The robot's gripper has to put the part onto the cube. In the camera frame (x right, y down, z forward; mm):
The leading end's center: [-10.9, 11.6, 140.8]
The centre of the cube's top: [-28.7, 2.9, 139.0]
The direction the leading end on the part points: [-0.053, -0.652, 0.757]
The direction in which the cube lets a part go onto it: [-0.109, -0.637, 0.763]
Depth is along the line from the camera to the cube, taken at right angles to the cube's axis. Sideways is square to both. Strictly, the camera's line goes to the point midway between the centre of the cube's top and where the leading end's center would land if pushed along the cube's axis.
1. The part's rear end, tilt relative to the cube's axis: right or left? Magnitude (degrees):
Left, 3.1 degrees
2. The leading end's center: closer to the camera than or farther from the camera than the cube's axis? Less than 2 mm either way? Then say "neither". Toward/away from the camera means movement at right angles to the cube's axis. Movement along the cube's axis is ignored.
Farther
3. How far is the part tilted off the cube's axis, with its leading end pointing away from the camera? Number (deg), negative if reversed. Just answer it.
-1.2
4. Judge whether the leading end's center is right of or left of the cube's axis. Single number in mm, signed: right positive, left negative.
17.9
